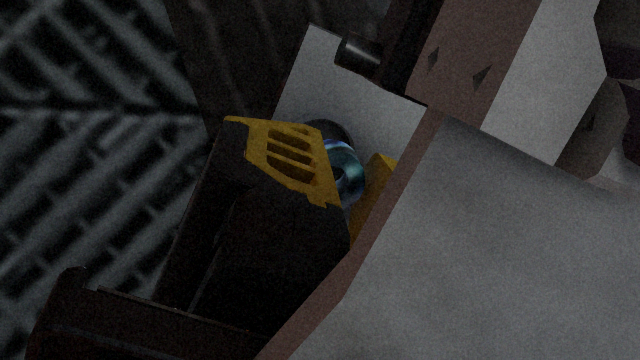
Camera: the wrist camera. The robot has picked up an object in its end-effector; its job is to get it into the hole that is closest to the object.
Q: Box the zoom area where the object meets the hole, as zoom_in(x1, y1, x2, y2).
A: zoom_in(260, 90, 420, 250)
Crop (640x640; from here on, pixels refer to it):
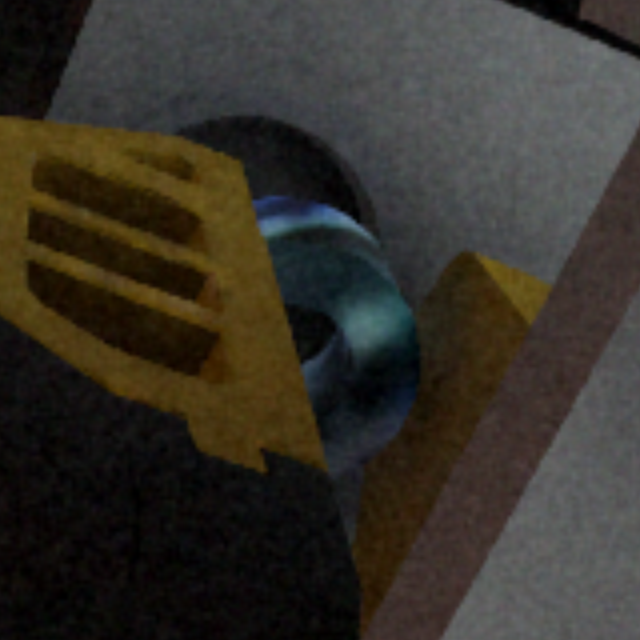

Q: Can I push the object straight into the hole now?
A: Not yet. Tilt the object's back end 5° right and 10° up in the image, pivoting on its leading end. Shift the object 2.2 mm up in the image. Then push it straight in.
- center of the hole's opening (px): (241, 259)
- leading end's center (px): (278, 311)
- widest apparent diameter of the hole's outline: 288 px
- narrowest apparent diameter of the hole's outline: 279 px
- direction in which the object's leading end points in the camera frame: [-0.06, -0.31, 0.95]
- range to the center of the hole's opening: 20.2 cm

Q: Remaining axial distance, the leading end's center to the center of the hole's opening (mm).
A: Can't tell exactly from nearly end-on: roughly 2 to 24 mm. A look from the side would settle it.
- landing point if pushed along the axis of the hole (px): (244, 285)
